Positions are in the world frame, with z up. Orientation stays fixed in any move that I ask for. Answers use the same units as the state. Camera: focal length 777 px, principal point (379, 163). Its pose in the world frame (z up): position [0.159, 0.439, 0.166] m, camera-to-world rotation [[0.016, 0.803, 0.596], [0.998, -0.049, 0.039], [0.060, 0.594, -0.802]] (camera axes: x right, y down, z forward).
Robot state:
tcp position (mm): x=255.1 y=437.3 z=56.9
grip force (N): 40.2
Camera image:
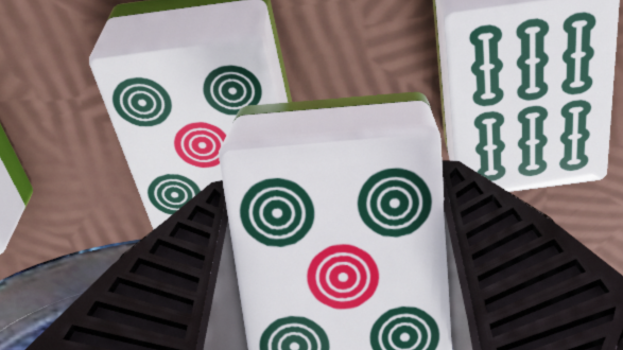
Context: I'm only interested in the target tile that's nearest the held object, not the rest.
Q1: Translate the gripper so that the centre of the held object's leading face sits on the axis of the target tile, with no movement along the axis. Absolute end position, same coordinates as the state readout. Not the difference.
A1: x=252.2 y=407.1 z=56.9

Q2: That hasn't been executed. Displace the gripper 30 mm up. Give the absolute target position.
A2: x=255.1 y=437.3 z=86.9
